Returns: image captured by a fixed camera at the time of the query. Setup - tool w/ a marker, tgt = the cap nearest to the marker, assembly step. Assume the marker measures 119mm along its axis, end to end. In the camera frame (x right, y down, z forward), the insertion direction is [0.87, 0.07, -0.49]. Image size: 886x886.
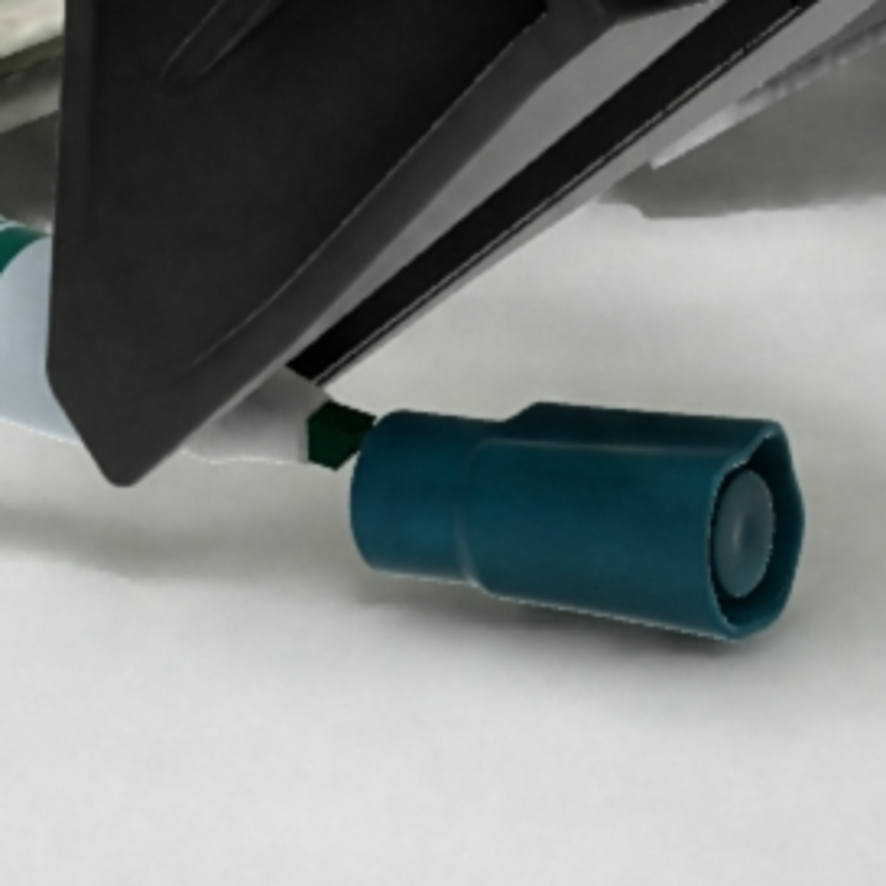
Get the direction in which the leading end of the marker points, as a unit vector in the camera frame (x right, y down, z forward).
[0.85, 0.27, -0.45]
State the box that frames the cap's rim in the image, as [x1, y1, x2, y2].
[352, 419, 430, 563]
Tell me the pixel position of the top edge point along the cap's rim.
[400, 418]
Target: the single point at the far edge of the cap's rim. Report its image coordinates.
[429, 496]
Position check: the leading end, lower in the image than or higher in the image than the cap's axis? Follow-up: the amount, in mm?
4 mm higher
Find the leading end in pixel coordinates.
[367, 440]
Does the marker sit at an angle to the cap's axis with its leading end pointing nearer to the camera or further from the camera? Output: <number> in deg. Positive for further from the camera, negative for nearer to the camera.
3
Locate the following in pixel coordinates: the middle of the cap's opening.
[391, 491]
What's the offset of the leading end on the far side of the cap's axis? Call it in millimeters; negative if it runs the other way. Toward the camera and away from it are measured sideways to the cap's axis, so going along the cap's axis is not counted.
1
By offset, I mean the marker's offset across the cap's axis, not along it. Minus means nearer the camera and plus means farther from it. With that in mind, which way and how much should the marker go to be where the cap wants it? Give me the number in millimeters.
-1 mm
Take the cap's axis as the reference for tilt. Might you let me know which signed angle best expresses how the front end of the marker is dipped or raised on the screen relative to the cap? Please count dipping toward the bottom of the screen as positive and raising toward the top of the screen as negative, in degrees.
+11°
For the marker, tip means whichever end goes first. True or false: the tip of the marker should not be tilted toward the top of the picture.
False
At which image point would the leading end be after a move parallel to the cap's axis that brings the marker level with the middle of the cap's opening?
[403, 445]
